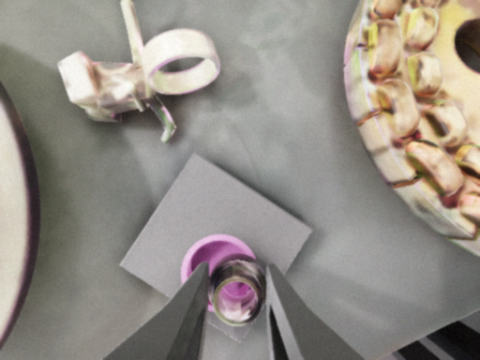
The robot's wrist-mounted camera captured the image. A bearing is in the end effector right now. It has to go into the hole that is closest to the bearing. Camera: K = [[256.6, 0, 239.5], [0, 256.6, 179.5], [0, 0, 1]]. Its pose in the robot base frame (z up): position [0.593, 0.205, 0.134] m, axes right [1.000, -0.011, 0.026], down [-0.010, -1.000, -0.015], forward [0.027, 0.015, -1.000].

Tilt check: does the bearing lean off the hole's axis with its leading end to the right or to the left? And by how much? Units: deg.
1° right

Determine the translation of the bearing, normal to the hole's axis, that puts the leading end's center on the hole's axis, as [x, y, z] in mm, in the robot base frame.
[-8.0, 2.1, 0.0]

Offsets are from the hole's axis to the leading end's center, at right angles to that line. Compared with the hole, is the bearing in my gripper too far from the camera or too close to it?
It's too far from the camera.

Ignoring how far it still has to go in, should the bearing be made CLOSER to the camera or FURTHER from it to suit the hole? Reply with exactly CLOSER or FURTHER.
CLOSER

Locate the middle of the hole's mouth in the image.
[219, 273]

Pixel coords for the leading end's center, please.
[237, 280]

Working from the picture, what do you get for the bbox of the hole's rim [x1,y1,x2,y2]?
[187, 240, 252, 306]

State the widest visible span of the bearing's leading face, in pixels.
56

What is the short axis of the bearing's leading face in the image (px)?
55

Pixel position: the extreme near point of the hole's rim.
[221, 240]

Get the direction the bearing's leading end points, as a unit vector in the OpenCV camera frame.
[0.00, -0.01, 1.00]

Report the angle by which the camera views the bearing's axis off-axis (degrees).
22

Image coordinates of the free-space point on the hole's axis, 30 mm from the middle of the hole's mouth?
[215, 304]

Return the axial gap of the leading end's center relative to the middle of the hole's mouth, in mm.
3.8

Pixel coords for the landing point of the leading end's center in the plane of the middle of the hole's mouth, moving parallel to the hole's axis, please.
[237, 277]

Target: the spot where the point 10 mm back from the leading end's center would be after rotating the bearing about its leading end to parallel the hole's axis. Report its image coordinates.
[238, 290]

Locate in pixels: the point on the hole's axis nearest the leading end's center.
[219, 276]
